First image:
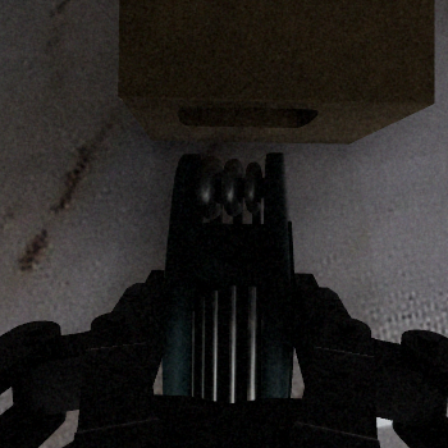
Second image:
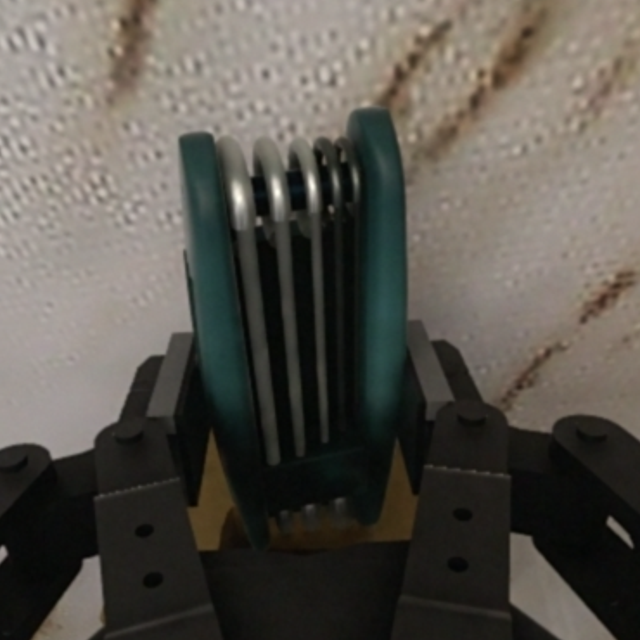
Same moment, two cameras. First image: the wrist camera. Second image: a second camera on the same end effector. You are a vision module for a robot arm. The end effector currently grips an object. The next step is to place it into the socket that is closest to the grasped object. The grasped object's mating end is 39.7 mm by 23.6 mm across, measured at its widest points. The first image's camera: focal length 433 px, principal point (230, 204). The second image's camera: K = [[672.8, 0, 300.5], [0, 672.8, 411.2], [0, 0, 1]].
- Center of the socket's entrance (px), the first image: (245, 118)
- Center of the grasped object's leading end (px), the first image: (232, 153)
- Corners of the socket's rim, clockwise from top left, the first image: (174, 106), (324, 109), (303, 128), (180, 125)
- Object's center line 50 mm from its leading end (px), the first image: (229, 302)
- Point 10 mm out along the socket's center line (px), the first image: (245, 148)
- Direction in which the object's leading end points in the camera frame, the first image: [0.02, -1.00, 0.03]
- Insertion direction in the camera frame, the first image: [0.01, -1.00, 0.02]
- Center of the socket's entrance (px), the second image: (296, 546)
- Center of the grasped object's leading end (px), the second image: (309, 520)
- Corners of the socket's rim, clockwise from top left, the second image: (224, 505), (373, 504), (377, 592), (212, 592)
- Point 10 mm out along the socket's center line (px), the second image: (294, 526)
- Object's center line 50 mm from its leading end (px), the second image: (302, 394)
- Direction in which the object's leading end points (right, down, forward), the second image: [0.04, 0.69, 0.73]
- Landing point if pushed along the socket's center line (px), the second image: (311, 544)
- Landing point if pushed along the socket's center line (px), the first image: (233, 118)

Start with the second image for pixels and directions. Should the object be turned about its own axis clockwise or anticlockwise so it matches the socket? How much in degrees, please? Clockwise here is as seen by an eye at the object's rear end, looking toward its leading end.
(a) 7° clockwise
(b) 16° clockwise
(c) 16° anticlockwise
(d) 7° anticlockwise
b

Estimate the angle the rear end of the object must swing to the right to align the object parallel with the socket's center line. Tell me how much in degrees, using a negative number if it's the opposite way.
-1

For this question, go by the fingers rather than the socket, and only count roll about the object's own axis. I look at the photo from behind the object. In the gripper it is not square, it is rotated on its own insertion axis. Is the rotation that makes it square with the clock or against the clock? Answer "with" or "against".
with

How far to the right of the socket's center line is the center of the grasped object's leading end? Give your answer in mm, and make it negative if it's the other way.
4

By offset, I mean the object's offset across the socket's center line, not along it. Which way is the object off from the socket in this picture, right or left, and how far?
Right, 4 mm

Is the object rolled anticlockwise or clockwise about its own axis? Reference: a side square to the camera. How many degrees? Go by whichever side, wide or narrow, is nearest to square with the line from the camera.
Anticlockwise, 11°

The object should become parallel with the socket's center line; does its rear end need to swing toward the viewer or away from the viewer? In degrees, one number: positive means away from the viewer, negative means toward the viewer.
1

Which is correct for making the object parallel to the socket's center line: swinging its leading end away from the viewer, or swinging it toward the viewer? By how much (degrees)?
Toward, 1°

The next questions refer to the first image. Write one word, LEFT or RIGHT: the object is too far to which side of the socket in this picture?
LEFT

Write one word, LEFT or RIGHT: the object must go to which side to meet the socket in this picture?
RIGHT
